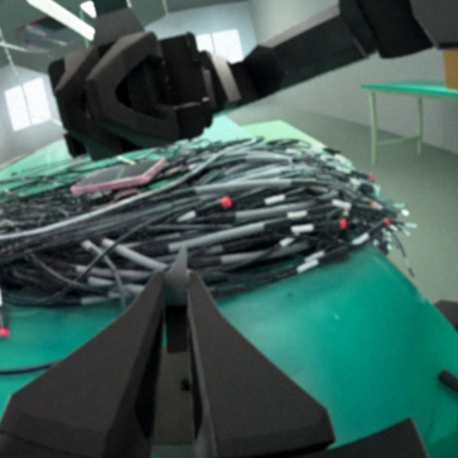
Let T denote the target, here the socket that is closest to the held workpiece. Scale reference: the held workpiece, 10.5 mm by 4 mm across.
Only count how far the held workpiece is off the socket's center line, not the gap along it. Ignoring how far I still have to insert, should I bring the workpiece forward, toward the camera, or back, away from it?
I should bring it forward.

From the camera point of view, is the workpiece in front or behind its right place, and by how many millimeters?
Behind, 7.4 mm

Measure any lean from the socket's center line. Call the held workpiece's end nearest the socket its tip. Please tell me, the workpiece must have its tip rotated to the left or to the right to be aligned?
To the right.

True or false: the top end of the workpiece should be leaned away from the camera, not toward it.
True

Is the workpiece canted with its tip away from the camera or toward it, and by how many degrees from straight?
Tip away from the camera, 5.7°

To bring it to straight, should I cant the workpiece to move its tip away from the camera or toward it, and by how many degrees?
Tip toward the camera, 5.7°

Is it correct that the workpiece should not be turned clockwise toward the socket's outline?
No

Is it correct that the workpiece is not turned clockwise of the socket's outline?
Yes

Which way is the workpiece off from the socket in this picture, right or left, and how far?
Left, 1.9 mm

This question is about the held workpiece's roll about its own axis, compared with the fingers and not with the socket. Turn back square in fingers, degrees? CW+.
+7.4°

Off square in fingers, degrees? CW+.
-7.4°
